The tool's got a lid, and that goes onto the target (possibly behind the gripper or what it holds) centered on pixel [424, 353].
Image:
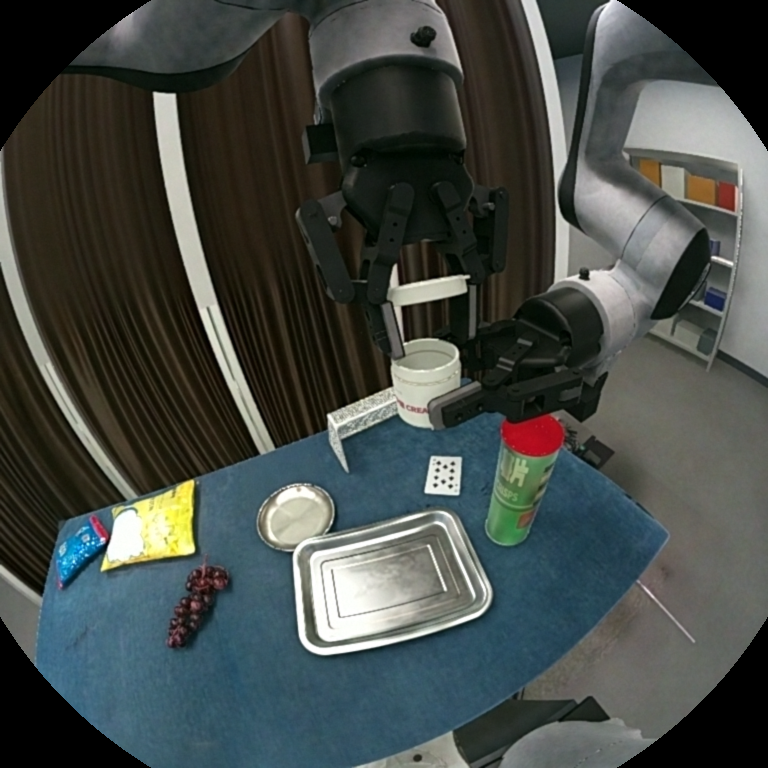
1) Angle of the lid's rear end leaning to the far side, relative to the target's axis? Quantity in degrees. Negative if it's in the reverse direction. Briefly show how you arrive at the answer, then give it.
If it were straight, the lid would be seen about 72° from end-on
It's seen about 86° from end-on
Its rear end leans 86 - 72 = 14° to the far side, so its lower end points to the near side
Answer: +14
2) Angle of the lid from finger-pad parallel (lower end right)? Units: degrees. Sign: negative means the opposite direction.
0
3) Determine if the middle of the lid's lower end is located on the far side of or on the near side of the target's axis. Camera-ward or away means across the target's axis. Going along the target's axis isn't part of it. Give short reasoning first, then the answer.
Lower end at (425, 298), target at (424, 353)
Gap along the axis ≈ 36.2 mm
Pushed straight on, it lands at (430, 348)
Its miss has a component of 3.9 px to the far side
Scale that way ≈ 0.69 px/mm
Offset = 3.9 / 0.69 = 5.7 mm
Answer: far side
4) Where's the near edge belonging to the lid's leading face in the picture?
(425, 301)
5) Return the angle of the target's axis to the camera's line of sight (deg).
62
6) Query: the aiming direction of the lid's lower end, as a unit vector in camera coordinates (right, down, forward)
[0.22, 0.93, 0.31]
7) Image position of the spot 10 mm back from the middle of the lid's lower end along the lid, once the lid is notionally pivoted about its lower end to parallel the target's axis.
(424, 283)
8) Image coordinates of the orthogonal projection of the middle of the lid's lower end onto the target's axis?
(419, 301)
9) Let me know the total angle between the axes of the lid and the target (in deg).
15
